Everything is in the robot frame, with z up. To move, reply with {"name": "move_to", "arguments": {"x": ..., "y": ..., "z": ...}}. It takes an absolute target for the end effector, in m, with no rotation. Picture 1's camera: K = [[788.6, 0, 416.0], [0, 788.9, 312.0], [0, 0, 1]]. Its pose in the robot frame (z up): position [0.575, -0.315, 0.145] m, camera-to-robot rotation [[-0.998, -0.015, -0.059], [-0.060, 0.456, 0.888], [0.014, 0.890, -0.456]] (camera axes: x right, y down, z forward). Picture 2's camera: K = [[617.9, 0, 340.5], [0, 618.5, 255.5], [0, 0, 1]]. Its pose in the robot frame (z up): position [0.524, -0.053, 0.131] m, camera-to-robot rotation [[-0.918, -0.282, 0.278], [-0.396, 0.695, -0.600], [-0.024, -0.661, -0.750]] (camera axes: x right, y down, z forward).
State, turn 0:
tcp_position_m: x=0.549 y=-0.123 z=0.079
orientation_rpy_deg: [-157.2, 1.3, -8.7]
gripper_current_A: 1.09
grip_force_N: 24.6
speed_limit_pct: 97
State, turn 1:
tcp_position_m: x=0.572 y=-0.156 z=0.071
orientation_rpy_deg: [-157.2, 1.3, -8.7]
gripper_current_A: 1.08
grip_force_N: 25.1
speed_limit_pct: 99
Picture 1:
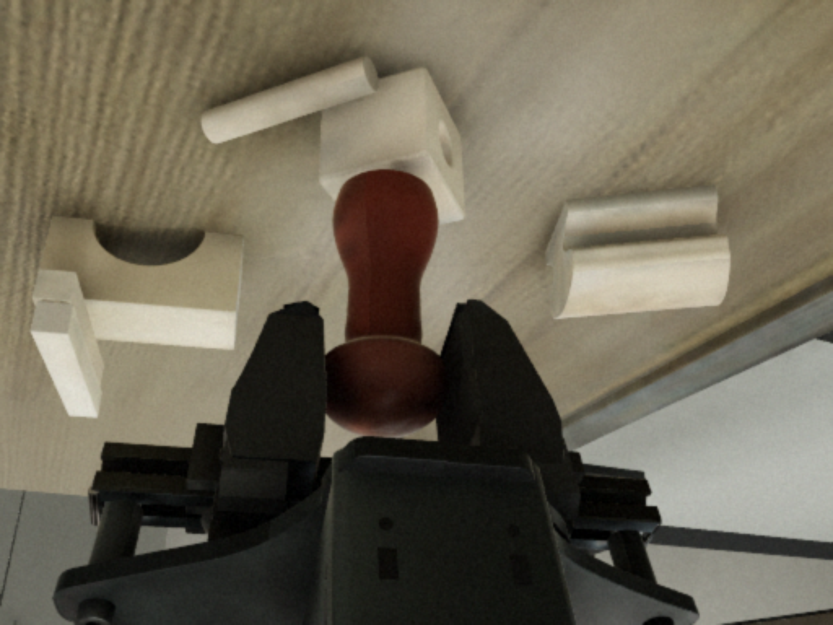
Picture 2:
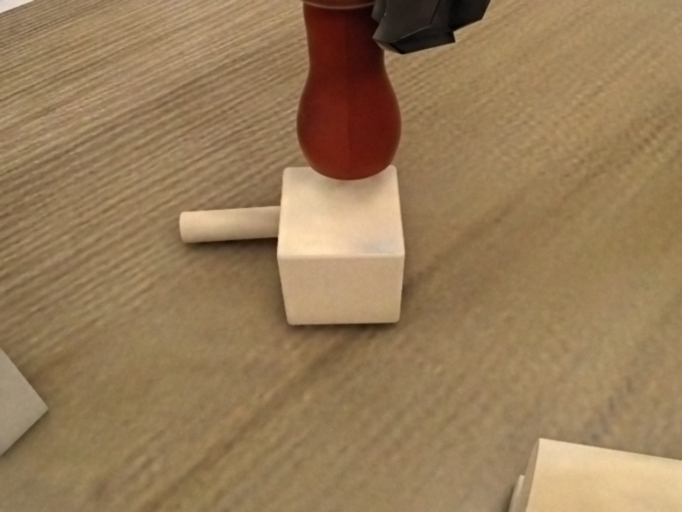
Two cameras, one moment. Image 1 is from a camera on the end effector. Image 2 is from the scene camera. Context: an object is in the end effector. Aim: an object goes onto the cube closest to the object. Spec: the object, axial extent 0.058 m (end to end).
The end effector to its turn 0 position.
{"name": "move_to", "arguments": {"x": 0.549, "y": -0.123, "z": 0.079}}
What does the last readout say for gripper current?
1.08 A
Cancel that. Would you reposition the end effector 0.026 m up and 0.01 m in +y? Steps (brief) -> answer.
Now at x=0.572 y=-0.156 z=0.071
Move by x=0.000 y=0.010 z=0.026
x: 0.572 + 0.000 = 0.572
y: -0.156 + 0.010 = -0.146
z: 0.071 + 0.026 = 0.097
=> {"name": "move_to", "arguments": {"x": 0.572, "y": -0.146, "z": 0.097}}
